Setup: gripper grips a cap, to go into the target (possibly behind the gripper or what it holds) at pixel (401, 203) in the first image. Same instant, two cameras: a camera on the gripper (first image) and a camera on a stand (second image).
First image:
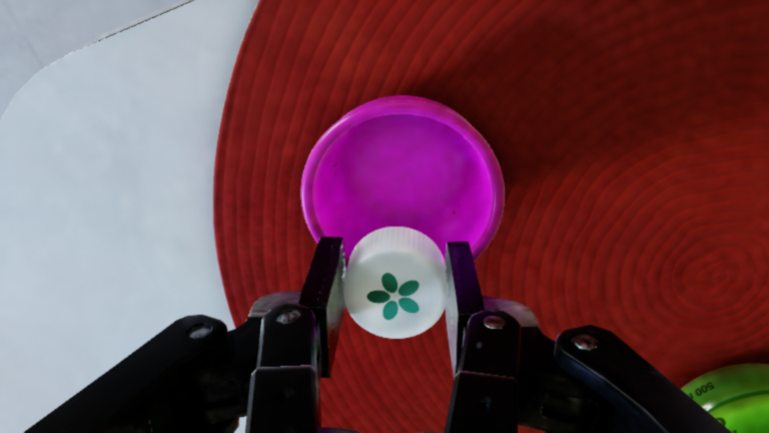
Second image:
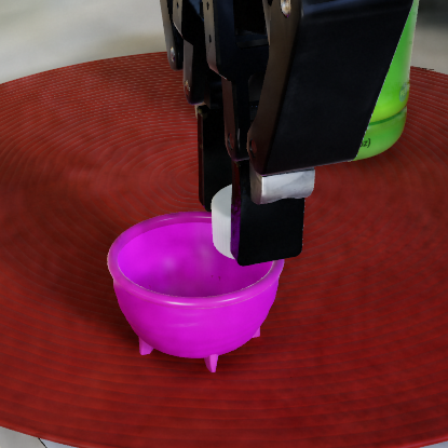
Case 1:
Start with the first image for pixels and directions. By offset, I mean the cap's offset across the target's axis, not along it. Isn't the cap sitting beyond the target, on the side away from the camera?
Yes

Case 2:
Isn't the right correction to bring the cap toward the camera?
Yes

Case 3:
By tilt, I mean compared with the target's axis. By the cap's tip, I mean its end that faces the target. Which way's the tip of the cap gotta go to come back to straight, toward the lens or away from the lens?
Toward

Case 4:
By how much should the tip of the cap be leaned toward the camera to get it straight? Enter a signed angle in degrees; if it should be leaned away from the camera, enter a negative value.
3°
